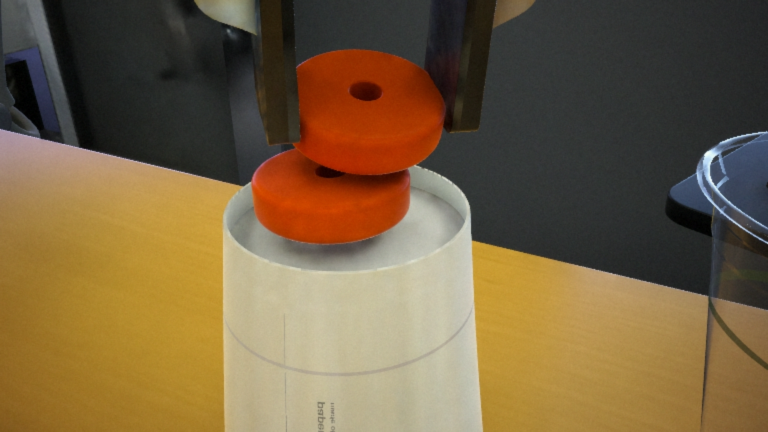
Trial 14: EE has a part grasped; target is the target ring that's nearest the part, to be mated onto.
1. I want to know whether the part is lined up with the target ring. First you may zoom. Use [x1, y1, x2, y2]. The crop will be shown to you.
[140, 0, 550, 410]
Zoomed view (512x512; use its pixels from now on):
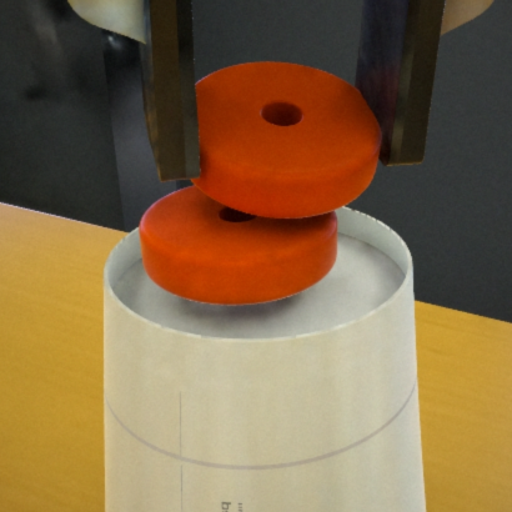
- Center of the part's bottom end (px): (277, 156)
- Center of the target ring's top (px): (238, 212)
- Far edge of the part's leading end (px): (276, 101)
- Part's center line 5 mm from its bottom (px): (279, 135)
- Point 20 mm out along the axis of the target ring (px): (233, 109)
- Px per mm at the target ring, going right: 5.3
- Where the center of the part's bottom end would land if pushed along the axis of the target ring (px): (278, 200)
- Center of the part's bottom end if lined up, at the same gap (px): (236, 167)
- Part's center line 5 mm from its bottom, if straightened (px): (277, 131)

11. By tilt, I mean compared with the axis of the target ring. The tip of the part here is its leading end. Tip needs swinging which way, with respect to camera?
Toward the camera.

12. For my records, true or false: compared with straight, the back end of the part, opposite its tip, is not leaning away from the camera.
True

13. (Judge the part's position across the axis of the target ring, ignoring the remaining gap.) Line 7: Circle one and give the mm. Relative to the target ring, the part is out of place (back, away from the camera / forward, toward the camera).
Back, away from the camera, 5.3 mm

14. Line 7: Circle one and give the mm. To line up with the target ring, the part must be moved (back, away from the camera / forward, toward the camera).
Forward, toward the camera, 5.3 mm

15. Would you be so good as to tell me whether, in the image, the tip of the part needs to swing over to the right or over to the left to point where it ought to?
It needs to swing 5° over to the right.

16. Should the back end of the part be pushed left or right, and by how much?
Left, 5°
